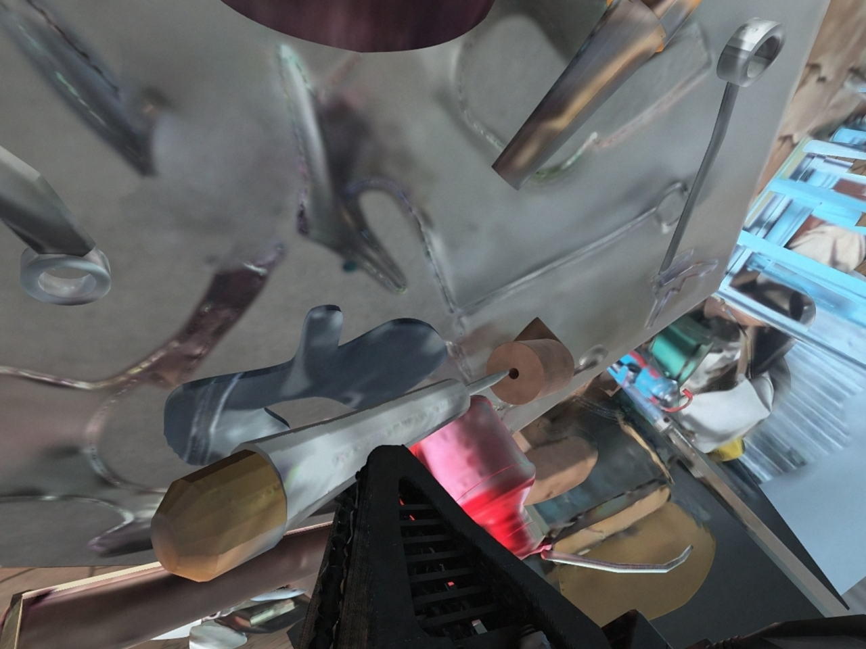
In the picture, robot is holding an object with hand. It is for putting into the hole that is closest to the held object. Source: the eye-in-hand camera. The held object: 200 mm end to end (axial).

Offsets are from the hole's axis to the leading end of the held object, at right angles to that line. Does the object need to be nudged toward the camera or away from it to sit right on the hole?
Toward it
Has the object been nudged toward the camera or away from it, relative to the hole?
Away from it
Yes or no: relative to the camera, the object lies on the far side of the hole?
Yes
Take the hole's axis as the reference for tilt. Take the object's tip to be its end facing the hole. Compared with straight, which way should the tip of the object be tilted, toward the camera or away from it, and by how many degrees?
Toward the camera, 4°
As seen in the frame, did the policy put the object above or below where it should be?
Above
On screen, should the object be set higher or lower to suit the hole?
lower
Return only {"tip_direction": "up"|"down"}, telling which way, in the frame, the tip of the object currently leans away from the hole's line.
{"tip_direction": "up"}
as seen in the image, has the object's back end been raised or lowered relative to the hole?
it's been lowered.
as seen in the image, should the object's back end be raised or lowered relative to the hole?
it should be raised.
